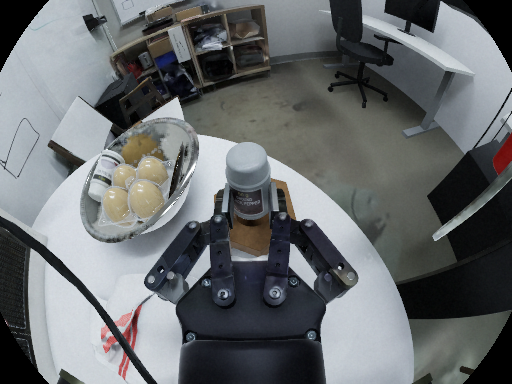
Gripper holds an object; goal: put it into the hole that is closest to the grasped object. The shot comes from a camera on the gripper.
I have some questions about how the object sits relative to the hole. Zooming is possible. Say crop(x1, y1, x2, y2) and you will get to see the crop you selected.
crop(210, 130, 320, 240)
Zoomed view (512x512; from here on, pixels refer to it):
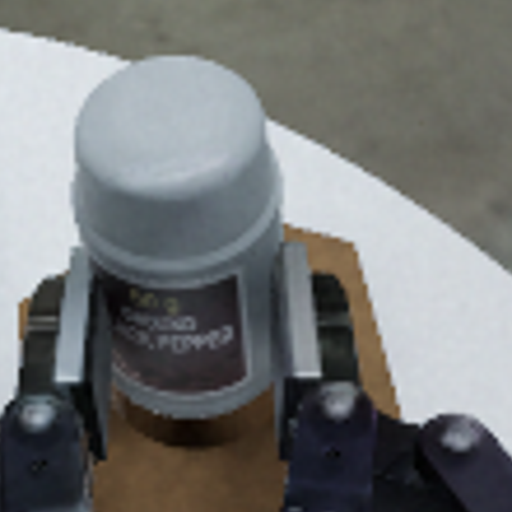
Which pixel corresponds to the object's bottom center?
(194, 329)
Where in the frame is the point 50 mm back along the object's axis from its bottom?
(177, 187)
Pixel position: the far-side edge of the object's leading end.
(174, 250)
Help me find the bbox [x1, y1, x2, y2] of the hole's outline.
[105, 277, 294, 449]
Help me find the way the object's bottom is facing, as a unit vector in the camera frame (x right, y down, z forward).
[0.04, 0.54, 0.84]
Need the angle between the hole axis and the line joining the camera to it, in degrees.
27 deg
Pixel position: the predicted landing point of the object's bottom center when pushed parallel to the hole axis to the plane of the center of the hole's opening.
(201, 358)
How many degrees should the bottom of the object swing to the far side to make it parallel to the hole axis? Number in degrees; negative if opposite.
+1
